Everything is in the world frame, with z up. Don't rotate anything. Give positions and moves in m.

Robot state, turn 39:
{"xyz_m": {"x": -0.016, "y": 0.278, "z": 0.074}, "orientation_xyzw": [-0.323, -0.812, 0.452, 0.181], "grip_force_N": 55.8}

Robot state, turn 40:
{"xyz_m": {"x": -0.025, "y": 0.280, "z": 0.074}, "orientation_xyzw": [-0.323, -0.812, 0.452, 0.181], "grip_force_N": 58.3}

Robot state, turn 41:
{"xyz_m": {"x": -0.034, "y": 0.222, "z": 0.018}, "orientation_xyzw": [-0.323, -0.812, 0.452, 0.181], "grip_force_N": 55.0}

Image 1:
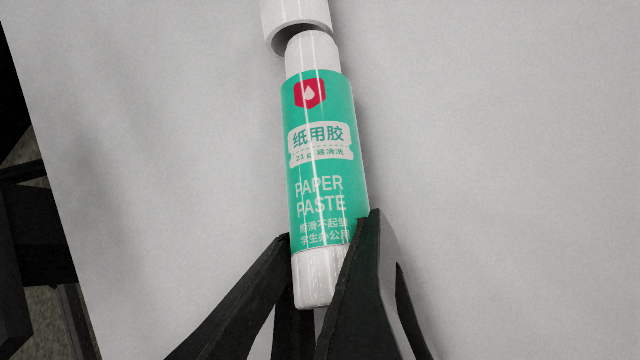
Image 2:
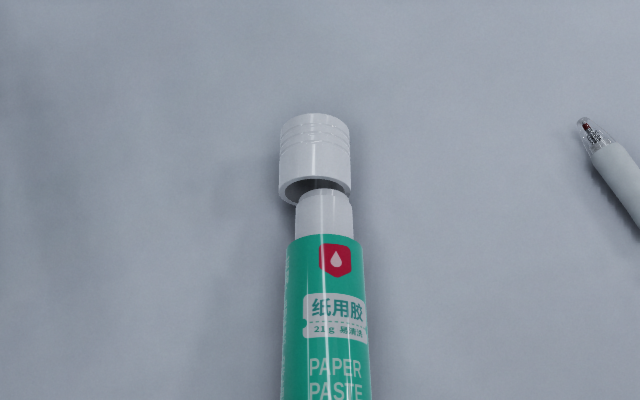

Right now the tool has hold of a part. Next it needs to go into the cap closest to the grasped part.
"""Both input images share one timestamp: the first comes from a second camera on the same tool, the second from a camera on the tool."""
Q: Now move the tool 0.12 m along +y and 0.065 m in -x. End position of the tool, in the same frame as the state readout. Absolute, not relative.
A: {"x": -0.099, "y": 0.342, "z": 0.018}
